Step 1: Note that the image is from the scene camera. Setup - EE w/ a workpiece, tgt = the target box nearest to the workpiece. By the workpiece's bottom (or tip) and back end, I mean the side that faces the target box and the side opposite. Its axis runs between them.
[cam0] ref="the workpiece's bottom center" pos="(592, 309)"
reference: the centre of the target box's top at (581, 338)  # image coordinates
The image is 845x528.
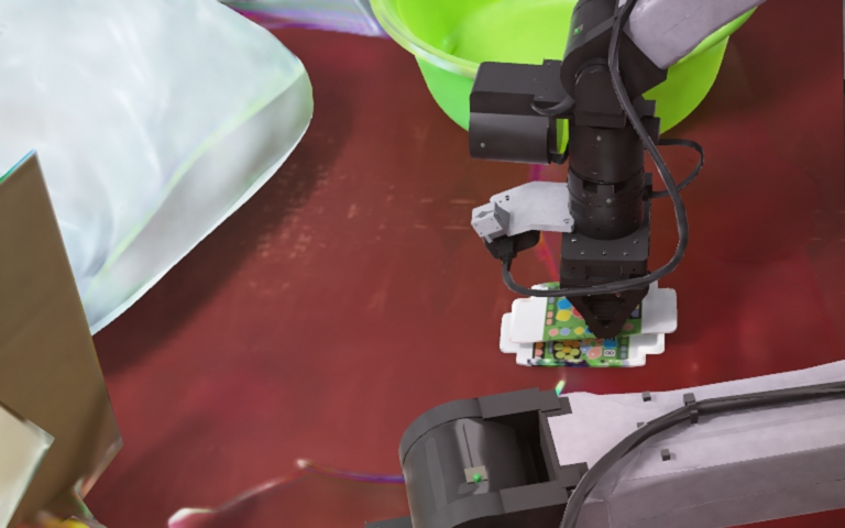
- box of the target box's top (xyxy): [500, 311, 665, 365]
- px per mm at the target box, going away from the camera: 0.9
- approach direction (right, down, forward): [0.10, 0.74, 0.67]
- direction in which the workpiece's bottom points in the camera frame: [0.20, 0.66, 0.72]
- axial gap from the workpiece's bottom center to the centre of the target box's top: 20.8 mm
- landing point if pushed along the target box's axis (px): (593, 328)
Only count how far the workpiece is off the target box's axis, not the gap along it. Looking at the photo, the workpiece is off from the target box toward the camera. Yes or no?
No
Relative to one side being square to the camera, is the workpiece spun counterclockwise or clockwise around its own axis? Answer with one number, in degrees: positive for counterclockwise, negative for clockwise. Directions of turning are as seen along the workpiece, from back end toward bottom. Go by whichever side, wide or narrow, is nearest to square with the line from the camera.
-10
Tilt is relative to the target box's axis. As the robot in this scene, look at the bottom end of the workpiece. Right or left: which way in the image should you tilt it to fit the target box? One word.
left
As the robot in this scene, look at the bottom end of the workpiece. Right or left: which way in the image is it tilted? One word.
right
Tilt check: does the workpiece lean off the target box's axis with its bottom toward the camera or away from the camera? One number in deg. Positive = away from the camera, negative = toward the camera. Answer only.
+5
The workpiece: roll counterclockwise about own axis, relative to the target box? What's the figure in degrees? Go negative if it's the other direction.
+1
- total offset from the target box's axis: 14.8 mm
